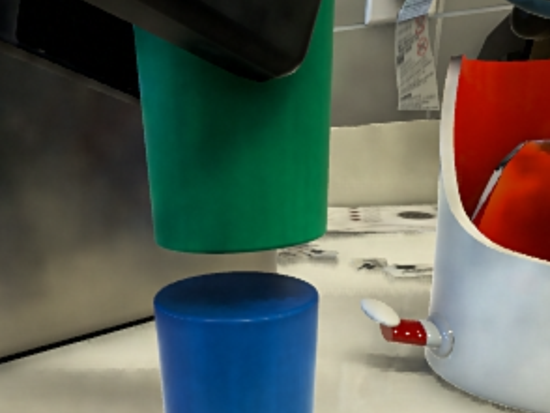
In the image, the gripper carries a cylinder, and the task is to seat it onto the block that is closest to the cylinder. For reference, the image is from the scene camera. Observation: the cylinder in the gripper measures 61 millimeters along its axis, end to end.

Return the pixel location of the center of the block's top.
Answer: (233, 290)
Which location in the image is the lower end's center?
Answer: (238, 237)
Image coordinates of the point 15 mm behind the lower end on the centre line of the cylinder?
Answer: (235, 146)
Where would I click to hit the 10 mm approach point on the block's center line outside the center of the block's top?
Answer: (232, 236)
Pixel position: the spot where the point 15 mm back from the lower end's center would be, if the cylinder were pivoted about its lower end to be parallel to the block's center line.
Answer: (236, 146)
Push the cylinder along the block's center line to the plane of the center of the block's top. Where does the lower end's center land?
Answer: (239, 288)
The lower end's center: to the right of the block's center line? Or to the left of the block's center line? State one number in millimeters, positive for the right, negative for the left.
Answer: 1.0
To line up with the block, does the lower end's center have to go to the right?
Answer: No
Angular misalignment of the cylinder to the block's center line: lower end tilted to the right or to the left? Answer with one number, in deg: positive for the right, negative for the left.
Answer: 1
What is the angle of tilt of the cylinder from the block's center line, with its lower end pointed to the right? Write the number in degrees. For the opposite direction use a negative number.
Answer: 1
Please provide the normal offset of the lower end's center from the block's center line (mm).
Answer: 1.7
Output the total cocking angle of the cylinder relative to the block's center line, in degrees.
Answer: 1
